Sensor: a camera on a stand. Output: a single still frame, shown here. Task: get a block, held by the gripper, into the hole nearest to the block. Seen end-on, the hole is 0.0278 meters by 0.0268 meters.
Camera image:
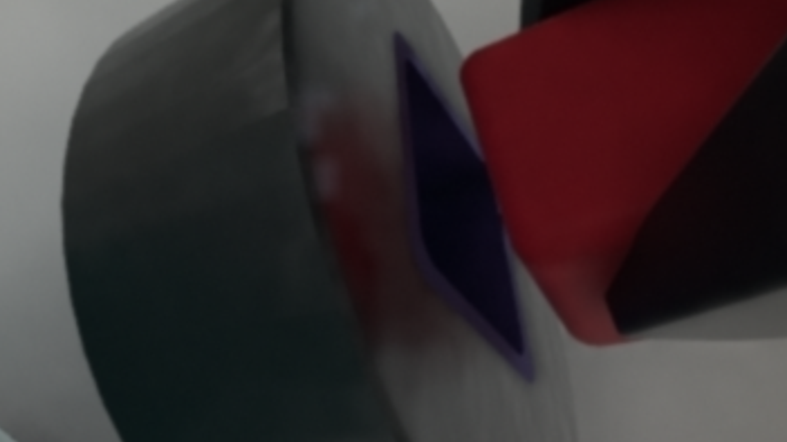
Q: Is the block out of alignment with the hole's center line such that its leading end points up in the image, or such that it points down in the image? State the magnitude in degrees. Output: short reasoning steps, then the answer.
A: Leading end at x=512, y=205
10 mm back along its center line: x=620, y=174
If it were straight, that would be at x=622, y=178
The difference has a component of 4.2 px up in the image
At about 10.47 px/mm, that's 4.2 / 10.47 = 0.4 mm
Its back end leans asin(0.4 / 10) = 2° that way, so its leading end points down in the image
=> 2° down
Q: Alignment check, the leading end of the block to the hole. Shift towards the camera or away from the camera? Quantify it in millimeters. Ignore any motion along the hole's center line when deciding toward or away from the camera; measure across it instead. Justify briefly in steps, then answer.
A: Leading end at x=512, y=205, hole at x=465, y=205
Gap along the axis ≈ 5.0 mm
Pushed straight in, it lands at x=465, y=217
Its miss has a component of 3.2 px towards the camera
Scale that way ≈ 2.31 px/mm
Offset = 3.2 / 2.31 = 1.4 mm
=> 1.4 mm away
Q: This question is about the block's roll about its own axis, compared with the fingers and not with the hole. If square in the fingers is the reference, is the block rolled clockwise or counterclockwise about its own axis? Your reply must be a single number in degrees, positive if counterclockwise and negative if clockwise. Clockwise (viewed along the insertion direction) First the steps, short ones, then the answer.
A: Across its leading end, its midline runs from x=484, y=120 to x=548, y=312
Square in the fingers, that would run from x=485, y=121 to x=547, y=311
So it's rolled about 1° counterclockwise
=> 1
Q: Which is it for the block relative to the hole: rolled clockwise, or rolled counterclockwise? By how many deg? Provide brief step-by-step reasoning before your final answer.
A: Across its leading end, its midline runs from x=484, y=120 to x=548, y=312
Matched to the hole, that would run from x=486, y=123 to x=546, y=310
So it's rolled about 3° counterclockwise
=> 3° counterclockwise
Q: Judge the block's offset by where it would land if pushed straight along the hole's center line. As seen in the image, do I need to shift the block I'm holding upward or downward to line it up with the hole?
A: upward
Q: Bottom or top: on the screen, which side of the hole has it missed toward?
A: bottom
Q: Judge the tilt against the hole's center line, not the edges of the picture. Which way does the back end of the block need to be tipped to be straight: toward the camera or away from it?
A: The back end needs to be tipped toward the camera.
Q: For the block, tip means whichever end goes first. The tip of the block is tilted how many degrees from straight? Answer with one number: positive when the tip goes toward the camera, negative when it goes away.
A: +5°
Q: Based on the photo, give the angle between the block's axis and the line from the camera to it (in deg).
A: 85
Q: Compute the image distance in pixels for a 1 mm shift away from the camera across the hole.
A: 2.3
